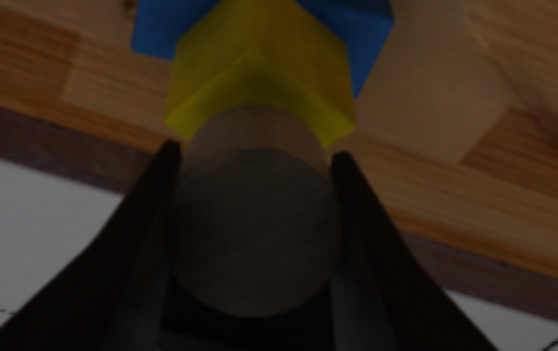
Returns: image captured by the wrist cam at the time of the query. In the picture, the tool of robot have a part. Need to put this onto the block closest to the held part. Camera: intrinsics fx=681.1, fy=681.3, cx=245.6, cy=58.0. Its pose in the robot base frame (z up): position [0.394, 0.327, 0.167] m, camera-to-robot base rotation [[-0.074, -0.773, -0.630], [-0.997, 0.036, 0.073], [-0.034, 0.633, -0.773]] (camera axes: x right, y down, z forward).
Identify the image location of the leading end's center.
(254, 174)

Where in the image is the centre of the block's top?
(259, 126)

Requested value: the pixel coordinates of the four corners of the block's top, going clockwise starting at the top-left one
(159, 124), (254, 48), (360, 129), (263, 192)

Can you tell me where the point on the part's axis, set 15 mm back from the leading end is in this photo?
(253, 202)

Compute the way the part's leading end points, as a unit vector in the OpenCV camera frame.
[0.02, -0.18, 0.98]

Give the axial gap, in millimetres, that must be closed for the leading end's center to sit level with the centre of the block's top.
14 mm

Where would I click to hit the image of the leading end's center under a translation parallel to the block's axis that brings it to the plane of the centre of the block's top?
(256, 126)

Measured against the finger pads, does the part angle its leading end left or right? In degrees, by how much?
0°

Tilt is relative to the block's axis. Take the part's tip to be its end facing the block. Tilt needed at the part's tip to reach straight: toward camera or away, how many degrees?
Toward, 29°

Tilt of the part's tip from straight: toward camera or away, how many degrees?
Away, 29°

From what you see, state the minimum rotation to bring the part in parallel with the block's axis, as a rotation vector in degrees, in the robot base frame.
[-3, -29, 0]

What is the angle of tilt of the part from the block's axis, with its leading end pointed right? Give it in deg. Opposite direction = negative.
0

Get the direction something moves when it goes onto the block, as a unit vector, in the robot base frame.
[0.00, 0.00, -1.00]
